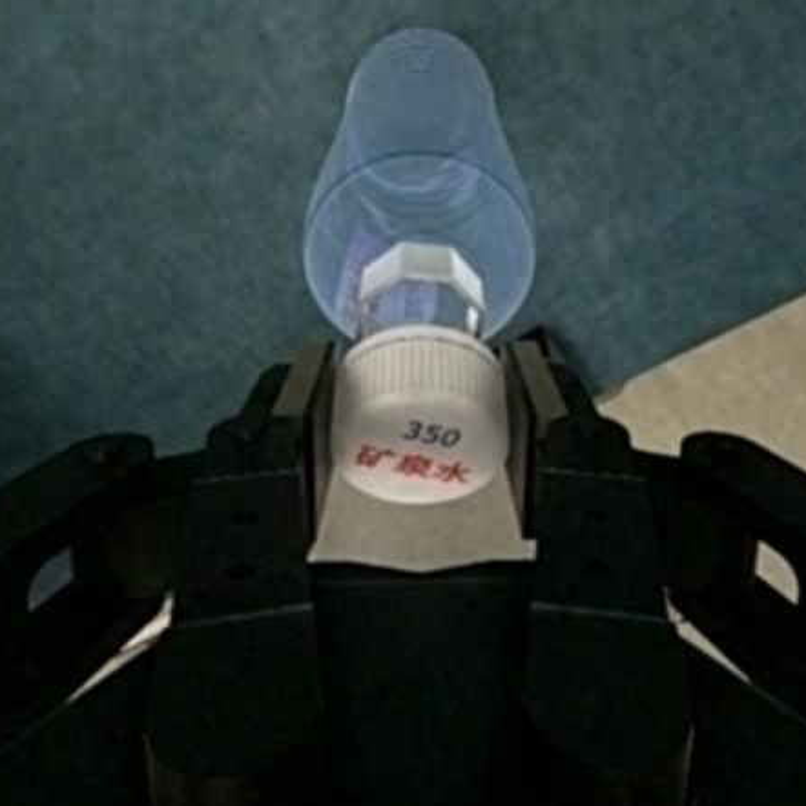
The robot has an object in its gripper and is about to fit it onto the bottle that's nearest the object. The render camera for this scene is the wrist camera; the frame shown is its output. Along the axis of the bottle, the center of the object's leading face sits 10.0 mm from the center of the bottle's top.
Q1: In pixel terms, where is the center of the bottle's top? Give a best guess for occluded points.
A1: (419, 328)
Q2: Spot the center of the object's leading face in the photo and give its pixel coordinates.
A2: (420, 384)
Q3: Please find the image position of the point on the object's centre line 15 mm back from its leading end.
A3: (420, 446)
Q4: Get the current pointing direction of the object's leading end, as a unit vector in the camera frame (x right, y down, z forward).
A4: [-0.03, -0.62, 0.78]
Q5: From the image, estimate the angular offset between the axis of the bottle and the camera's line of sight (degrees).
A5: 32.7 degrees
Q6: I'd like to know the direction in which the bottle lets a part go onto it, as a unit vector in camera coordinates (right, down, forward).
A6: [-0.03, -0.45, 0.89]
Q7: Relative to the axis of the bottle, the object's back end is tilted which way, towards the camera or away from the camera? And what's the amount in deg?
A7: away, 11.8 degrees
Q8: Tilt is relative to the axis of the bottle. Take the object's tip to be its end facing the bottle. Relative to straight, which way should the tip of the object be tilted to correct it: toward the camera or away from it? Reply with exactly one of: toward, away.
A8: away
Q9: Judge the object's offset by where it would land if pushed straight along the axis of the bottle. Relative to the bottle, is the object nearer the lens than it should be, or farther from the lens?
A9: Farther
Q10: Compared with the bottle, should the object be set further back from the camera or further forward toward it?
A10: Further forward
